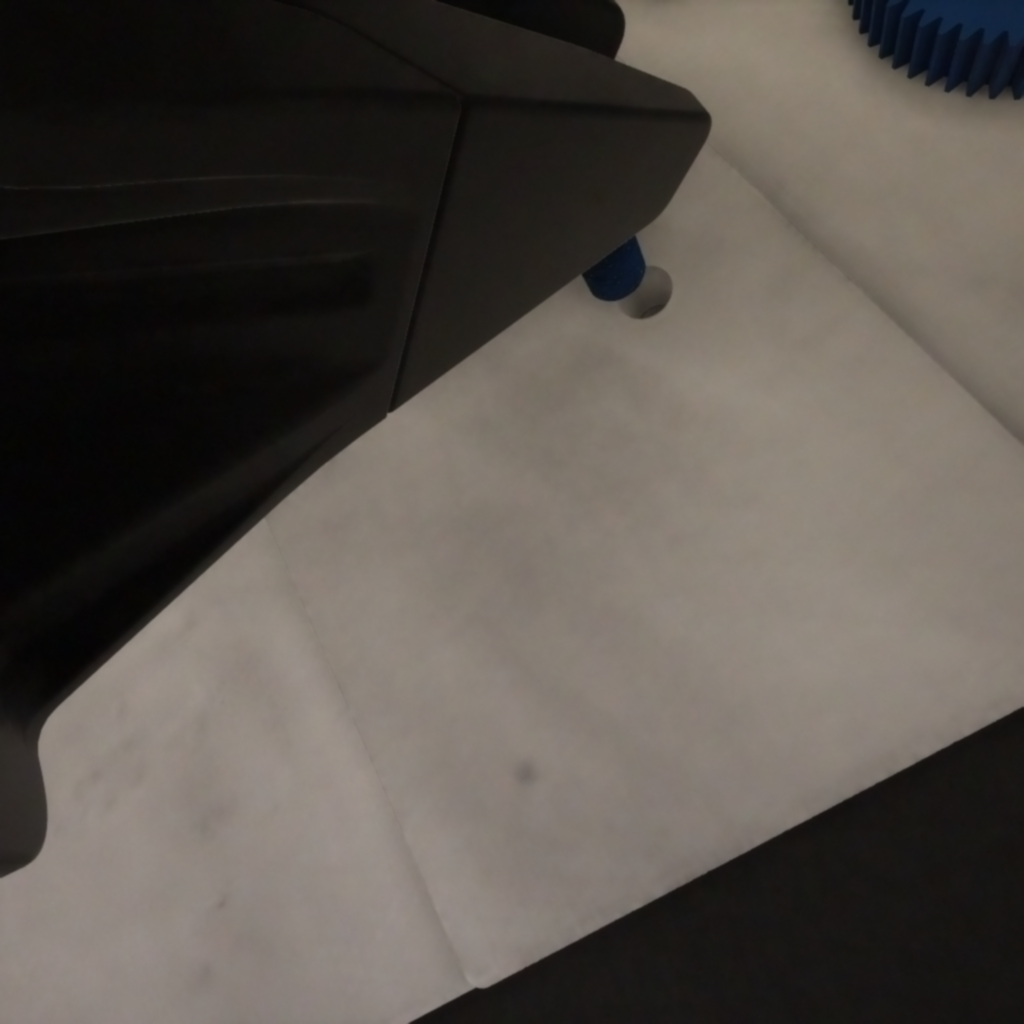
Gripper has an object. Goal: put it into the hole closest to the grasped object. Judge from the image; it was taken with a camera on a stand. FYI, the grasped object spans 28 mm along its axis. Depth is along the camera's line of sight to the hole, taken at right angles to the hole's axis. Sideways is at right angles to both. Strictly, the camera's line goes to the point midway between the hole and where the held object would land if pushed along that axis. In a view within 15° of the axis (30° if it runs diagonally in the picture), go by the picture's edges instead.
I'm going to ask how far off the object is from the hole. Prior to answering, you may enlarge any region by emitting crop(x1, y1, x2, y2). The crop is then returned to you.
crop(540, 210, 760, 430)
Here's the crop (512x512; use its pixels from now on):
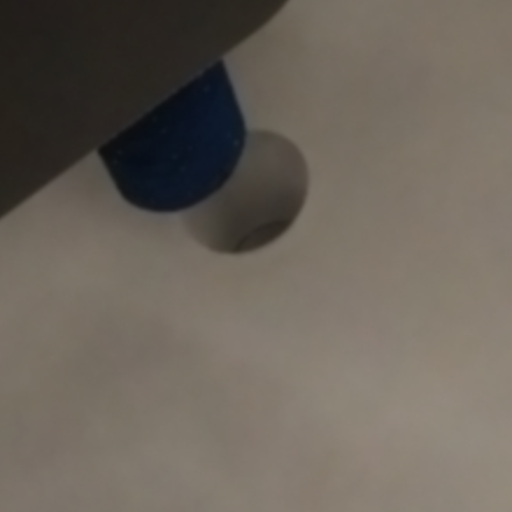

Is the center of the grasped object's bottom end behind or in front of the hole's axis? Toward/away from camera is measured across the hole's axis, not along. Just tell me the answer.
in front

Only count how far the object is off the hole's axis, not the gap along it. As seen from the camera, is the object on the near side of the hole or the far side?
near

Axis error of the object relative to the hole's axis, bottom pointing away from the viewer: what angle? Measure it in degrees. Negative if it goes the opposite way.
-2

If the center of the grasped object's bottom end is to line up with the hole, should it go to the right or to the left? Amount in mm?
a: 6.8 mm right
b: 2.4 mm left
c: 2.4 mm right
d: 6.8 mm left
c

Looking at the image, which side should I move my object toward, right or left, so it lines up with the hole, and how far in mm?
Right, 2.4 mm

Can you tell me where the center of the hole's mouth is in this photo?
(241, 190)

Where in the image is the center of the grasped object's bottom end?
(177, 149)

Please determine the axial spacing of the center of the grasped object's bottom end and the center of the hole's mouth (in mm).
16.2

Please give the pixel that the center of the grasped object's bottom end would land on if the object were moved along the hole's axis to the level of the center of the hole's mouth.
(237, 267)
